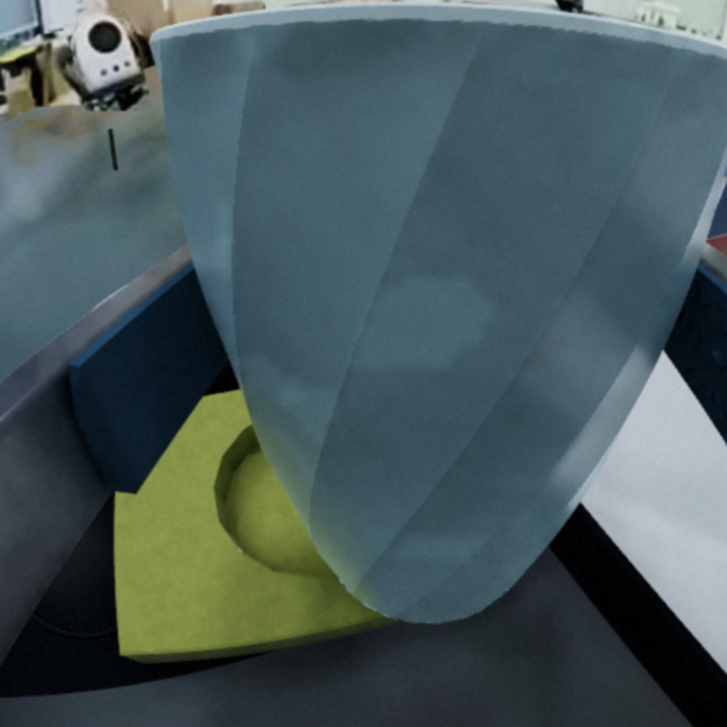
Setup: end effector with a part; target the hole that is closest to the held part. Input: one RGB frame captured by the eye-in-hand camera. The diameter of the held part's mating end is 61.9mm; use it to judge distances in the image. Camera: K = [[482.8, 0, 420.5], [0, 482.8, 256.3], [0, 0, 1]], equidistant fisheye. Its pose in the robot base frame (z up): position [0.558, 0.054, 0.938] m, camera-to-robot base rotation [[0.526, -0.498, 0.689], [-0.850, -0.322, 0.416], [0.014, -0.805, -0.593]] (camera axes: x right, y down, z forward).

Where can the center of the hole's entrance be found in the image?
[309, 481]

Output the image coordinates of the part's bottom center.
[427, 531]

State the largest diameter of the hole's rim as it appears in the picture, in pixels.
197

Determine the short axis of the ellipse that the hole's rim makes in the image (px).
171

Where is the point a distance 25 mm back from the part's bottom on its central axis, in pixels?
[430, 482]

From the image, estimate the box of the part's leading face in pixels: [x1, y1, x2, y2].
[324, 456, 528, 624]

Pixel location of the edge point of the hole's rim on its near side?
[322, 575]

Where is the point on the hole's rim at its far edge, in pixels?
[301, 403]

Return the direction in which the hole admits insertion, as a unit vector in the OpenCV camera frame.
[-0.01, 0.80, 0.59]

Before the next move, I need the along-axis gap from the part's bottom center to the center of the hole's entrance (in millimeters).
5.1

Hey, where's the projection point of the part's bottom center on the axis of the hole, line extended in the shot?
[306, 474]

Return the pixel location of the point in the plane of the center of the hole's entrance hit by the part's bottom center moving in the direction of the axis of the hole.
[426, 537]

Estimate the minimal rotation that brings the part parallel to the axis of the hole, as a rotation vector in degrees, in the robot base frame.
[5, -8, 0]

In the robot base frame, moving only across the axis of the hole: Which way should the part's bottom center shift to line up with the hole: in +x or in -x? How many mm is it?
4.5 mm -x

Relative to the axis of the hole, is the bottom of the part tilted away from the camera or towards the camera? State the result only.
towards

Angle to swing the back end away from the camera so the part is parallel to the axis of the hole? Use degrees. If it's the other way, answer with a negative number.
-9.2

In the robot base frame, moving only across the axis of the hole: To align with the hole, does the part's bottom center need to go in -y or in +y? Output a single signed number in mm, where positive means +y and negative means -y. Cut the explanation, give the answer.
40.9

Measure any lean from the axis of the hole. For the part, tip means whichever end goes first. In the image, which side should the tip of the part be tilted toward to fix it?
Right

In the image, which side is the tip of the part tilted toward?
Left

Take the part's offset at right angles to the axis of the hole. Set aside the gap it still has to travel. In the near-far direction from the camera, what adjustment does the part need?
Move it farther from the camera.

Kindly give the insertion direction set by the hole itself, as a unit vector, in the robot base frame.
[0.00, 0.00, -1.00]
